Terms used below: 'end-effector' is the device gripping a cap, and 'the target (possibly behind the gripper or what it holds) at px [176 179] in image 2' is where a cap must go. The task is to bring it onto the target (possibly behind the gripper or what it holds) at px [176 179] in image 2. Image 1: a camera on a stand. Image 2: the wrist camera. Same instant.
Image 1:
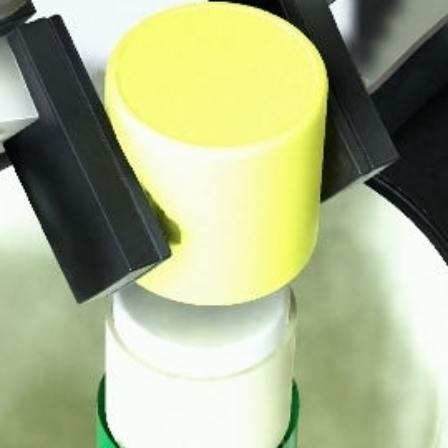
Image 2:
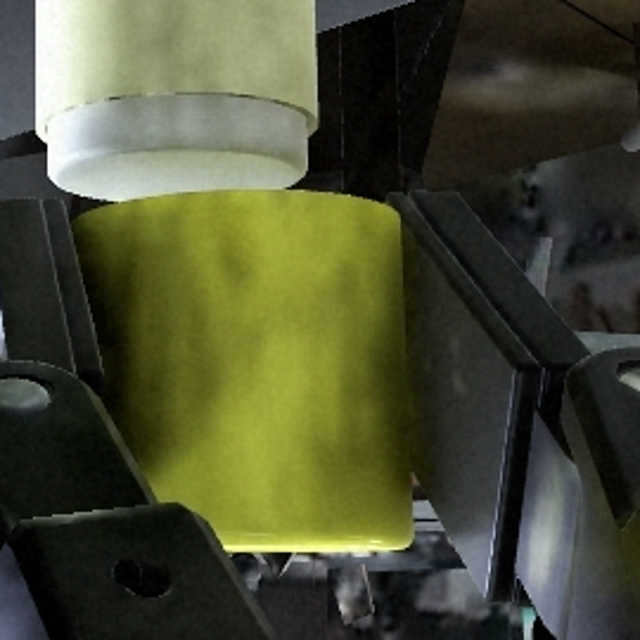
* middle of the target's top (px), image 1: (201,285)
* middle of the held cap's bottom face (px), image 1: (210,226)
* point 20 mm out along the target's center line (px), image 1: (204,186)
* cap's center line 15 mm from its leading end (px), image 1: (213,151)
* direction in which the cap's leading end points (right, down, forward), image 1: [-0.07, 0.68, 0.73]
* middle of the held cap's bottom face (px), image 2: (231,223)
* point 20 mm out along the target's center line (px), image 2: (178,387)
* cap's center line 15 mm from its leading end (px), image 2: (236,384)
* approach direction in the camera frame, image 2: [0.02, -0.98, 0.21]
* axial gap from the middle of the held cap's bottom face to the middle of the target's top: 5 mm
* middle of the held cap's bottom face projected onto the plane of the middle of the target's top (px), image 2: (231,168)
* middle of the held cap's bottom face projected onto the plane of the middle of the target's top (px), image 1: (209,251)
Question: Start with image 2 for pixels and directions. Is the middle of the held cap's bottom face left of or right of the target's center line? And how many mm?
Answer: 5 mm right
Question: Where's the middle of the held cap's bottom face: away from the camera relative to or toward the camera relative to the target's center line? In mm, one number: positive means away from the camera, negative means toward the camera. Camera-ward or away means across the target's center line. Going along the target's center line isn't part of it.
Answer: -4
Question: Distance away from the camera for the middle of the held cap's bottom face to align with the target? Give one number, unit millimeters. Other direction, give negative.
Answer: +4
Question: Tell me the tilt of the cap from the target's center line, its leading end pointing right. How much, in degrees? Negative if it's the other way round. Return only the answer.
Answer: -1
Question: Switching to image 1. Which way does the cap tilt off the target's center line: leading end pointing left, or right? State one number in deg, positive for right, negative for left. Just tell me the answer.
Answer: -1
